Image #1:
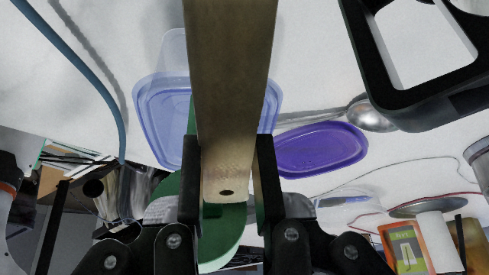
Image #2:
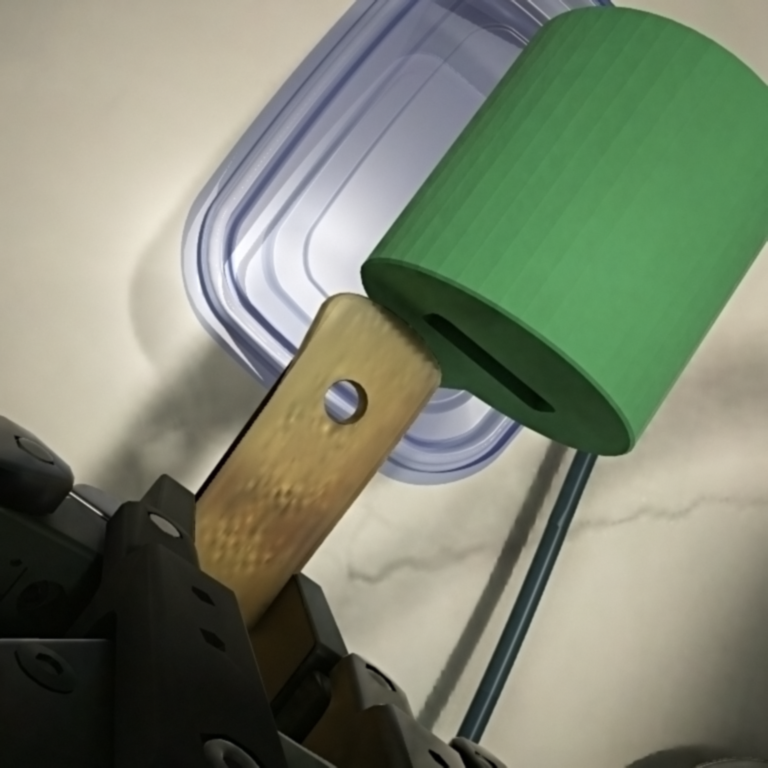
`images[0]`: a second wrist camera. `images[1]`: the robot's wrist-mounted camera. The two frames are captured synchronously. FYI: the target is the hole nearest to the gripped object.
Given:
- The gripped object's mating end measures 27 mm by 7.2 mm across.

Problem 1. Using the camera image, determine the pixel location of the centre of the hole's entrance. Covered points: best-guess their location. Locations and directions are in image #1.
(197, 210)
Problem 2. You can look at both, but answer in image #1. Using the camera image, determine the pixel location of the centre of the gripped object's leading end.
(226, 198)
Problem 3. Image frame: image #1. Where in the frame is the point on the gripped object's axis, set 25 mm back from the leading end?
(227, 182)
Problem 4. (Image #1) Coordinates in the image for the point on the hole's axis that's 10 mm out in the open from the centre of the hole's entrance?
(196, 205)
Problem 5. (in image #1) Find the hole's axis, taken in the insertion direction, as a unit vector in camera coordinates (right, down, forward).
[-0.07, 0.49, 0.87]
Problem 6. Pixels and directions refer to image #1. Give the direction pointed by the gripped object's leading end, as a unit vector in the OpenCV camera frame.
[-0.06, 0.53, 0.85]
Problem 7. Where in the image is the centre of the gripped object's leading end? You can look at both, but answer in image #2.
(400, 318)
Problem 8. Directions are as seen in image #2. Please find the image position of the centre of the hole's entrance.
(488, 364)
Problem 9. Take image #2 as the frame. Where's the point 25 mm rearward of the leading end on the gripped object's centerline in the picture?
(321, 425)
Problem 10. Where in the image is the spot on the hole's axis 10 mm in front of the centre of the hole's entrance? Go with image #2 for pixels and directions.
(459, 406)
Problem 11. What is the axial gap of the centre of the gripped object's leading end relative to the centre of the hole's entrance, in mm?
2.6
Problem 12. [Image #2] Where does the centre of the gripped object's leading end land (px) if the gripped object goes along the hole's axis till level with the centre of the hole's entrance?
(407, 308)
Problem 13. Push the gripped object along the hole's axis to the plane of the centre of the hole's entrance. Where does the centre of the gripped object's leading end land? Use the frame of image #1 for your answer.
(226, 200)
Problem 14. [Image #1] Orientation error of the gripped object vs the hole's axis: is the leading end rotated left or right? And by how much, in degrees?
0°
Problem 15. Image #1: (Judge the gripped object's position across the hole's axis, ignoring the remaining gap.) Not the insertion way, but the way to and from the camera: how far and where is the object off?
4.2 mm too far from the camera
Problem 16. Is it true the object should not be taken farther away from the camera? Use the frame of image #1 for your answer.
Yes
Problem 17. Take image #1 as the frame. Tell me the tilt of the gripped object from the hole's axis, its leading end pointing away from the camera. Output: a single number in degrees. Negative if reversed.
-3
